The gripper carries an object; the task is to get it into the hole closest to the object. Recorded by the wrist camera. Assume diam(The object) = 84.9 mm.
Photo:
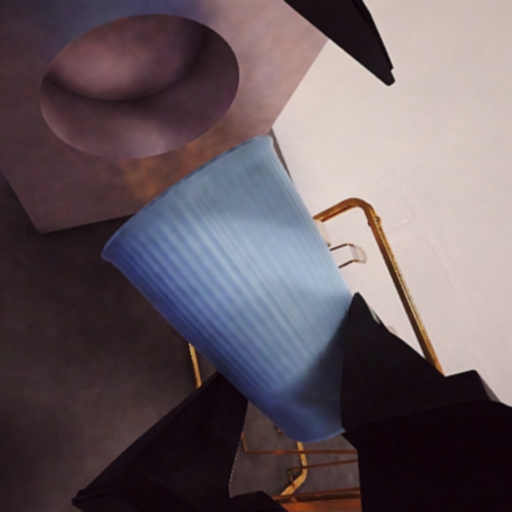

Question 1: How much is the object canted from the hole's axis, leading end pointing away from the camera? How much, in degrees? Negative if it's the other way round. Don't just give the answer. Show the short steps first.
If it were straight, the object would be seen about 68° from end-on
It's seen about 82° from end-on
Its rear end leans 82 - 68 = 14° farther from the camera, so its leading end points closer to the camera
Final answer: -14

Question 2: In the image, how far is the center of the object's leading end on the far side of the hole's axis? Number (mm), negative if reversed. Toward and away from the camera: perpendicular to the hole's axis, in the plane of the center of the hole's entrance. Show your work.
Leading end at (189, 198), hole at (150, 104)
Gap along the axis ≈ 47.8 mm
Pushed straight in, it lands at (152, 103)
Its miss has a component of 0.2 px closer to the camera
Scale that way ≈ 1.52 px/mm
Offset = 0.2 / 1.52 = 0.1 mm
Final answer: -0.1

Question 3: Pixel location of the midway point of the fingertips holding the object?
(293, 329)

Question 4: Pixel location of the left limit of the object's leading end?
(105, 256)

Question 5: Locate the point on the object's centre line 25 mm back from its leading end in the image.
(224, 245)

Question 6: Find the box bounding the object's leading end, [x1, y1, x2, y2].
[99, 133, 269, 256]

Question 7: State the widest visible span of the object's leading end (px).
208

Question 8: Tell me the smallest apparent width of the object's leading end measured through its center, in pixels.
33

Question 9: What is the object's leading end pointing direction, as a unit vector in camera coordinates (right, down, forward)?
[-0.58, -0.80, -0.11]

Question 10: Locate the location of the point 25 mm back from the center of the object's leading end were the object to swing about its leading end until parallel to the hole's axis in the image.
(210, 251)
